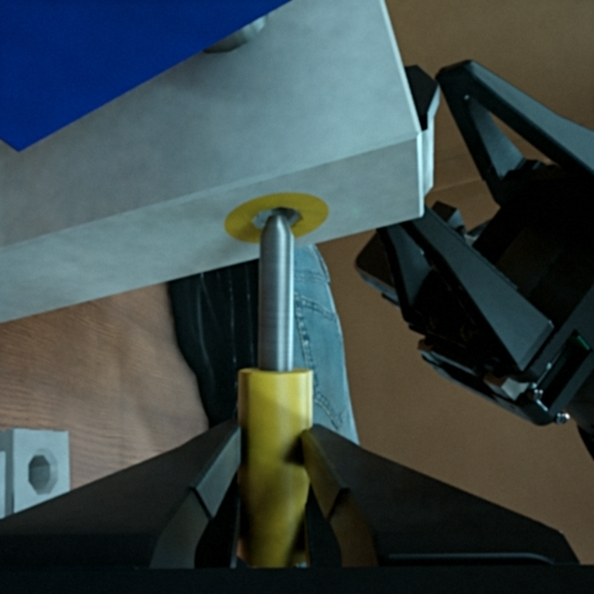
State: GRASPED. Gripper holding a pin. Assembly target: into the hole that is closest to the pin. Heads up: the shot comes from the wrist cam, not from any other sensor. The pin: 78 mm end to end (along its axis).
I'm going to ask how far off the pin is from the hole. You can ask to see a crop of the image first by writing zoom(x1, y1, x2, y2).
zoom(210, 190, 390, 370)
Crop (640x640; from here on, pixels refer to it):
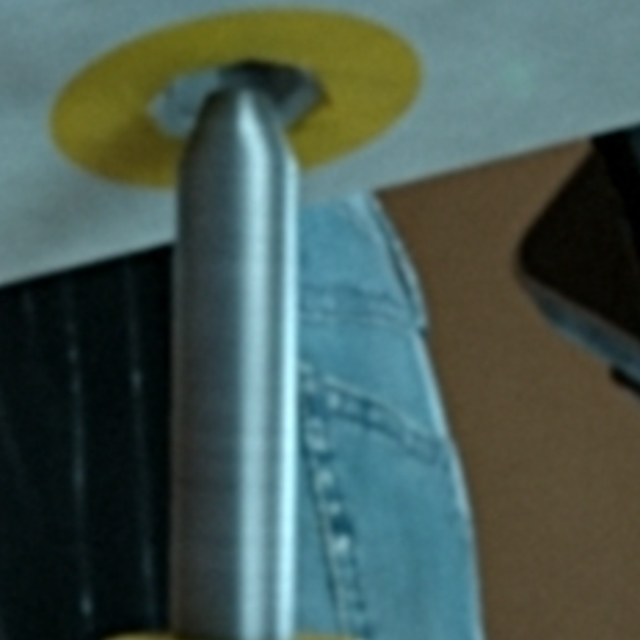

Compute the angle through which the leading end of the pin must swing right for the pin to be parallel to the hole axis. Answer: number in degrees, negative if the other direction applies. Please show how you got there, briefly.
Leading end at [236, 92]
30 mm back along its center line: [233, 546]
If it were straight, that would be at [312, 527]
The difference has a component of 83.1 px left
At about 15.76 px/mm, that's 83.1 / 15.76 = 5.3 mm
Its tail end leans asin(5.3 / 30) = 10° that way, so its leading end points right
Answer: -10

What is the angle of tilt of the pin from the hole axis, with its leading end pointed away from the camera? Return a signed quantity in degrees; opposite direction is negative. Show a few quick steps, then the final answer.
If it were straight, the pin would be seen about 63° from end-on
It's seen about 79° from end-on
Its tail end leans 79 - 63 = 16° away from the camera, so its leading end points towards the camera
Answer: -16

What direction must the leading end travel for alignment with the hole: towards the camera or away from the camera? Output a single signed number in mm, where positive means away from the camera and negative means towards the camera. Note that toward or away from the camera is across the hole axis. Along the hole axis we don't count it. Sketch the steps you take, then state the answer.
Leading end at [236, 92], hole at [237, 105]
Gap along the axis ≈ 1.3 mm
Pushed straight in, it lands at [233, 74]
Its miss has a component of 31.0 px towards the camera
Scale that way ≈ 6.74 px/mm
Offset = 31.0 / 6.74 = 4.6 mm
Answer: 4.6

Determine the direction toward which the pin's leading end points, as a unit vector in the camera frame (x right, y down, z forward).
[0.00, -1.00, 0.05]

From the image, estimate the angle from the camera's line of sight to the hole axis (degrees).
64 degrees

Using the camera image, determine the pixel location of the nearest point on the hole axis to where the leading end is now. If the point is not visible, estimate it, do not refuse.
[240, 122]
